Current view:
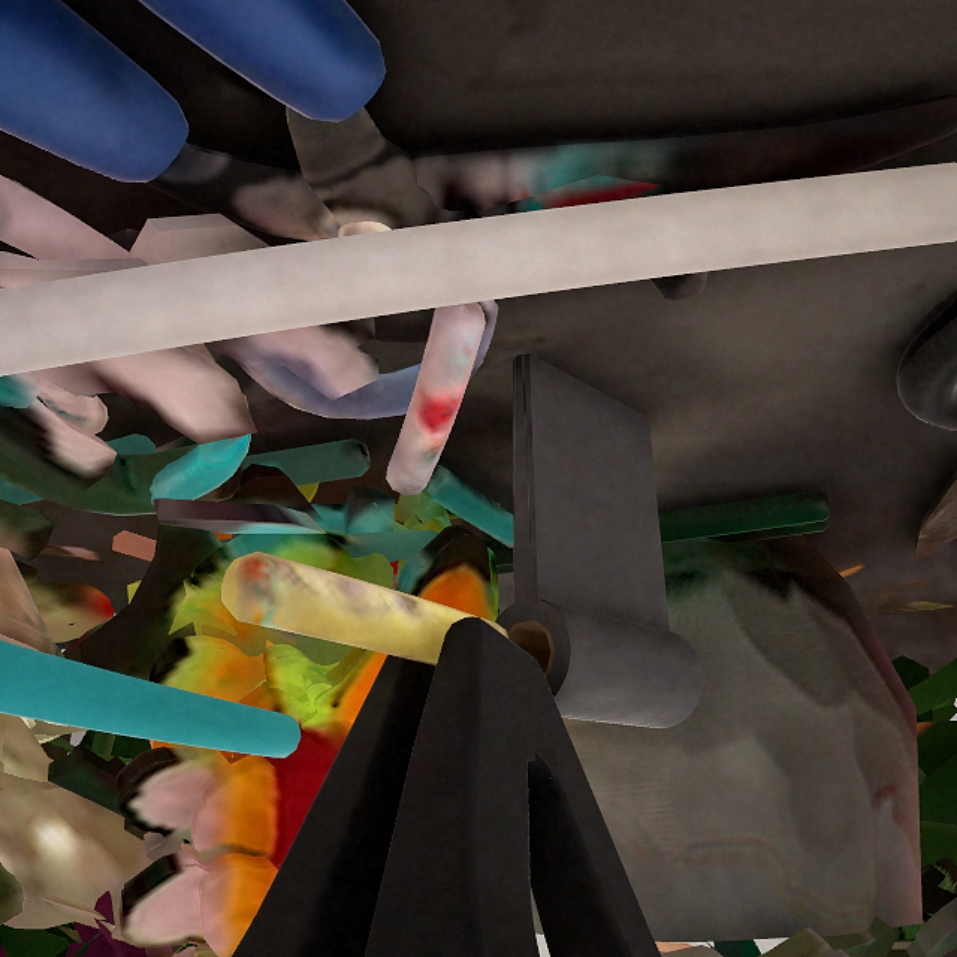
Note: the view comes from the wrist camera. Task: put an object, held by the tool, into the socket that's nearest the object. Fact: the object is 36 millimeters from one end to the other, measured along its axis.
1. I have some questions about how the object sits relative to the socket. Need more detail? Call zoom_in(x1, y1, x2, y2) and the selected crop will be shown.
zoom_in(280, 470, 630, 820)
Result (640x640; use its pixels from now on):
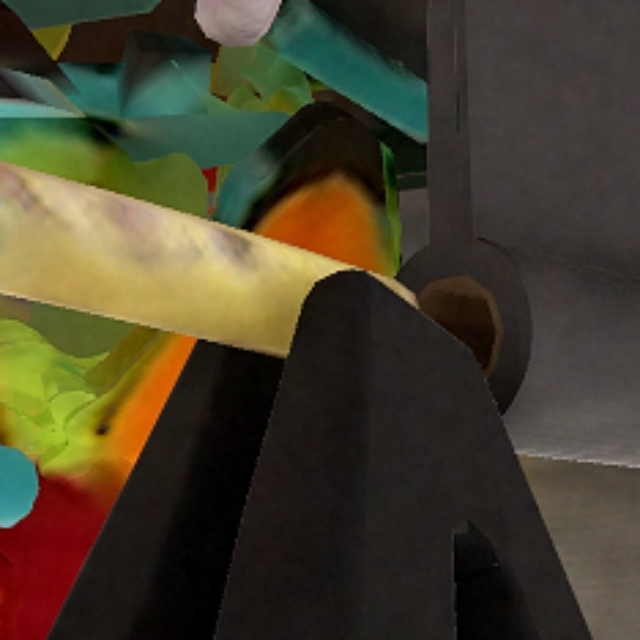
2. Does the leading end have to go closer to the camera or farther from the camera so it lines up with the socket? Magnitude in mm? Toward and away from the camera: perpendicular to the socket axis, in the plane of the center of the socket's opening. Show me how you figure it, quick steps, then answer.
Leading end at (400, 334), socket at (450, 338)
Gap along the axis ≈ 7.0 mm
Pushed straight in, it lands at (470, 347)
Its miss has a component of 22.0 px closer to the camera
Scale that way ≈ 11.64 px/mm
Offset = 22.0 / 11.64 = 1.9 mm
=> 1.9 mm farther
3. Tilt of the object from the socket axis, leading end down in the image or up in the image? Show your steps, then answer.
Leading end at (400, 334)
30 mm back along its center line: (13, 232)
If it were straight, that would be at (12, 265)
The difference has a component of 33.5 px up in the image
At about 19.94 px/mm, that's 33.5 / 19.94 = 1.7 mm
Its rear end leans asin(1.7 / 30) = 3° that way, so its leading end points down in the image
=> down
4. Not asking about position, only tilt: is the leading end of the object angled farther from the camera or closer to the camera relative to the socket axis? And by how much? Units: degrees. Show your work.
Leading end at (400, 334)
30 mm back along its center line: (13, 232)
If it were straight, that would be at (12, 265)
The difference has a component of 6.7 px farther from the camera
At about 11.5 px/mm, that's 6.7 / 11.5 = 0.6 mm
Its rear end leans asin(0.6 / 30) = 1° that way, so its leading end points closer to the camera
=> 1° closer
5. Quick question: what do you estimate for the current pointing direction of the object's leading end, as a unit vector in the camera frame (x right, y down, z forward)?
[0.67, 0.30, 0.67]
